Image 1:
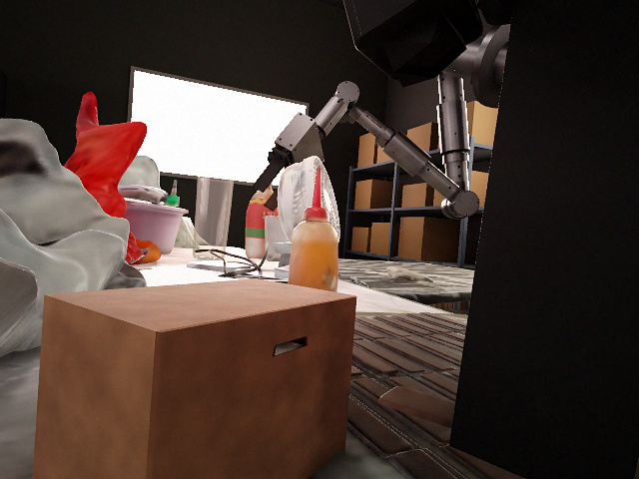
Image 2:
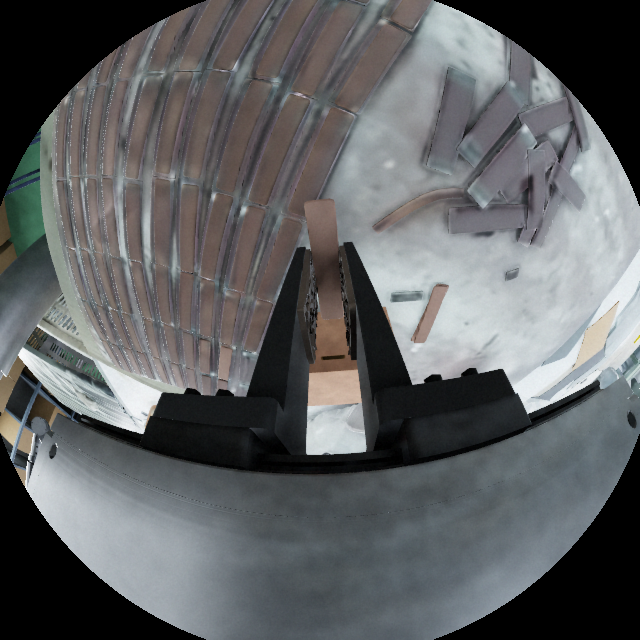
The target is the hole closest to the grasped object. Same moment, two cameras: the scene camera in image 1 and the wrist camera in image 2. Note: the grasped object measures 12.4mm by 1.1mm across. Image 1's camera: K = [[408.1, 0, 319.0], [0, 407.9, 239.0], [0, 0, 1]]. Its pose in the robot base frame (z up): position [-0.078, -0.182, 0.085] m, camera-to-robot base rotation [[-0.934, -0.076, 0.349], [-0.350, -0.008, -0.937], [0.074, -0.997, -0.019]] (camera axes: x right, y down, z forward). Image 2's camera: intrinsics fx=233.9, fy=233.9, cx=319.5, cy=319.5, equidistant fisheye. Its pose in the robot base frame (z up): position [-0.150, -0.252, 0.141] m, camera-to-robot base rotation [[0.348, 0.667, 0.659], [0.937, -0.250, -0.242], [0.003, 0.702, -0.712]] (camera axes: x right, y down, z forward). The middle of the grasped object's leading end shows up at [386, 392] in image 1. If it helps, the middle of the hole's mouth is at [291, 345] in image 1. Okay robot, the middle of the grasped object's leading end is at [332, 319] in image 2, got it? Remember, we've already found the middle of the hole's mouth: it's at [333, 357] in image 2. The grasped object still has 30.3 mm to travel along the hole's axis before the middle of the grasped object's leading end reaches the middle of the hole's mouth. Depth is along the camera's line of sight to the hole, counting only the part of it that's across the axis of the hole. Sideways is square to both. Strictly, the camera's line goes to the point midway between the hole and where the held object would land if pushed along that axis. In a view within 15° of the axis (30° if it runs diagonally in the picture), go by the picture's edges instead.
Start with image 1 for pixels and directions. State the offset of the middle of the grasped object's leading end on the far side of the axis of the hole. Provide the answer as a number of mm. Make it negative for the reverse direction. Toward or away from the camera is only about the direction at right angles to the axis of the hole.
-1
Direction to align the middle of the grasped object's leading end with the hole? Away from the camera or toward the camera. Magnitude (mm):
Away, 1 mm
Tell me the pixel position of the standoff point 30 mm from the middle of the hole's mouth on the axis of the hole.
[390, 373]
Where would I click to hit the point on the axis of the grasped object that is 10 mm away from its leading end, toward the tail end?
[428, 405]
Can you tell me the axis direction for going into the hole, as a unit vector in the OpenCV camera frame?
[-0.82, -0.07, 0.56]
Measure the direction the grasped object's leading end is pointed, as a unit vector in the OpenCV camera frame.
[-0.82, -0.08, 0.56]
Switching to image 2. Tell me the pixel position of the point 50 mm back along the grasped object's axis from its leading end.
[323, 234]
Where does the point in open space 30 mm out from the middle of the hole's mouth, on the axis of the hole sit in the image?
[328, 325]
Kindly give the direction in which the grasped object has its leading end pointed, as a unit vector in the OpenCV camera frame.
[0.11, 0.71, 0.69]
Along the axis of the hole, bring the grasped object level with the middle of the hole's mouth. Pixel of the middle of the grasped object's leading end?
[336, 352]
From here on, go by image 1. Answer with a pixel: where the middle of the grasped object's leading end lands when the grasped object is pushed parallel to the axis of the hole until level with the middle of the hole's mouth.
[285, 361]
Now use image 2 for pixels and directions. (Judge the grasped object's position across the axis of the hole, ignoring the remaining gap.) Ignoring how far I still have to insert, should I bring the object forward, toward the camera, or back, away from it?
I should bring it forward.
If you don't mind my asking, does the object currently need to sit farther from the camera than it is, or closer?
closer
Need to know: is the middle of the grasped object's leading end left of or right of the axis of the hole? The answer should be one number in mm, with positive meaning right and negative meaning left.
2
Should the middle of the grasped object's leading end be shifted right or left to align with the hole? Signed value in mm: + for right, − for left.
-2
